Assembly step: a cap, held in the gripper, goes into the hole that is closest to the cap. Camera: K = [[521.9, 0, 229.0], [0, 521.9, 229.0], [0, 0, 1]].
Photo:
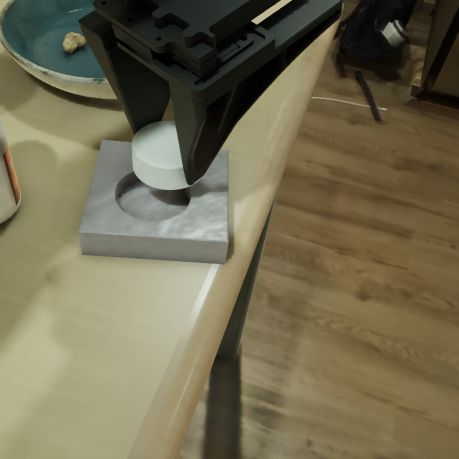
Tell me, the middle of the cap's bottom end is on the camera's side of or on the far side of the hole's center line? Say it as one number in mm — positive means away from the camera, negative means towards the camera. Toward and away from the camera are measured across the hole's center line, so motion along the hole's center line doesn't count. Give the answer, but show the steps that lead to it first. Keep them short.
Bottom at (169, 164), hole at (153, 193)
Gap along the axis ≈ 15.6 mm
Pushed straight in, it lands at (169, 183)
Its miss has a component of 10.1 px away from the camera
Scale that way ≈ 1.11 px/mm
Offset = 10.1 / 1.11 = 9.1 mm
Answer: 9.1

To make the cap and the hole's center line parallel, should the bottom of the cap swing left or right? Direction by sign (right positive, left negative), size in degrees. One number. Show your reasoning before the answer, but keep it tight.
Bottom at (169, 164)
10 mm back along its center line: (169, 152)
If it were straight, that would be at (170, 152)
The difference has a component of 0.4 px left
At about 1.69 px/mm, that's 0.4 / 1.69 = 0.2 mm
Its top leans asin(0.2 / 10) = 1° that way, so its bottom points right
Answer: -1

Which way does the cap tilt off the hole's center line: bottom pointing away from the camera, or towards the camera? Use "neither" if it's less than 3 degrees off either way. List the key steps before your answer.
Bottom at (169, 164)
10 mm back along its center line: (169, 152)
If it were straight, that would be at (170, 152)
The difference has a component of 0.1 px towards the camera
At about 1.09 px/mm, that's 0.1 / 1.09 = 0.1 mm
Its top leans asin(0.1 / 10) = 1° that way, so its bottom points away from the camera
Answer: neither

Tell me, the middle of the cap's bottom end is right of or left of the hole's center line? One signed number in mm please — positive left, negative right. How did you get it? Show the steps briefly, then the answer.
Bottom at (169, 164), hole at (153, 193)
Gap along the axis ≈ 15.6 mm
Pushed straight in, it lands at (169, 183)
Its miss has a component of 15.6 px right
Scale that way ≈ 1.62 px/mm
Offset = 15.6 / 1.62 = 9.6 mm
Answer: -9.6
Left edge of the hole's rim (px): (114, 192)
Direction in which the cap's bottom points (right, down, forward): [-0.09, 0.66, 0.74]
